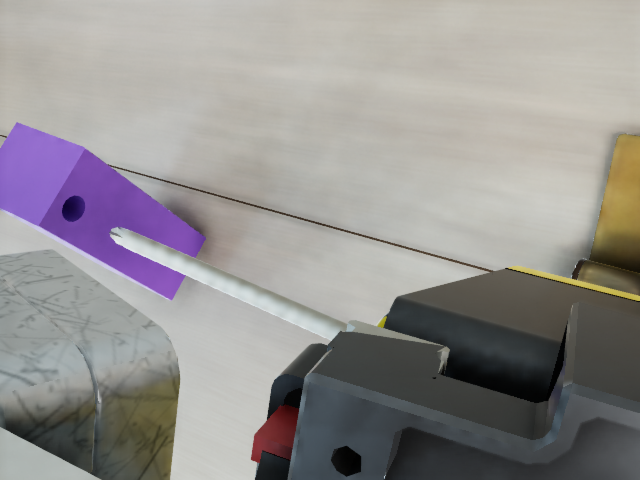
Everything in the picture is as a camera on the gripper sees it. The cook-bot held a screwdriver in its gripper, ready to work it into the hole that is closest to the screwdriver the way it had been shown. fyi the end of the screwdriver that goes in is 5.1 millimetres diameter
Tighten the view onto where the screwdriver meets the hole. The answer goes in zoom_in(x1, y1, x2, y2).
zoom_in(20, 170, 180, 330)
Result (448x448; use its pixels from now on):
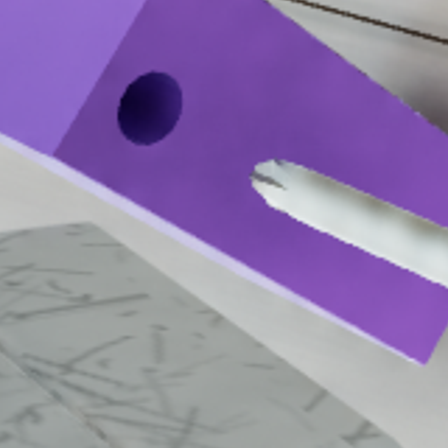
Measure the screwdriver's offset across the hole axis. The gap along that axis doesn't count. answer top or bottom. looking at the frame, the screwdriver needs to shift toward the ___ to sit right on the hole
top
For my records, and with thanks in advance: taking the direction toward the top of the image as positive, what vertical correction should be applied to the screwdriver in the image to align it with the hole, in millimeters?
+2 mm
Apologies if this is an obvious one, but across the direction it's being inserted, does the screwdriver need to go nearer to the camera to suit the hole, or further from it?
nearer
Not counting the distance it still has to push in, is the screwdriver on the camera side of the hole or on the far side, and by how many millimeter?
On the far side, 2 mm.
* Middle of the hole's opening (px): (150,108)
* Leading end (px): (255,173)
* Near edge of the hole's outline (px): (121,95)
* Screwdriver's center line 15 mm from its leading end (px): (354,216)
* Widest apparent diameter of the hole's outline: 77 px
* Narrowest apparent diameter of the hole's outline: 61 px
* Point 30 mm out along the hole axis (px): (339,192)
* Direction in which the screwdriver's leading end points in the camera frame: [-0.81, -0.30, 0.51]
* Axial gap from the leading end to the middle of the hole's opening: 16 mm
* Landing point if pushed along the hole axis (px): (157,128)
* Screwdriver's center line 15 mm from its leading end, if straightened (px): (353,217)
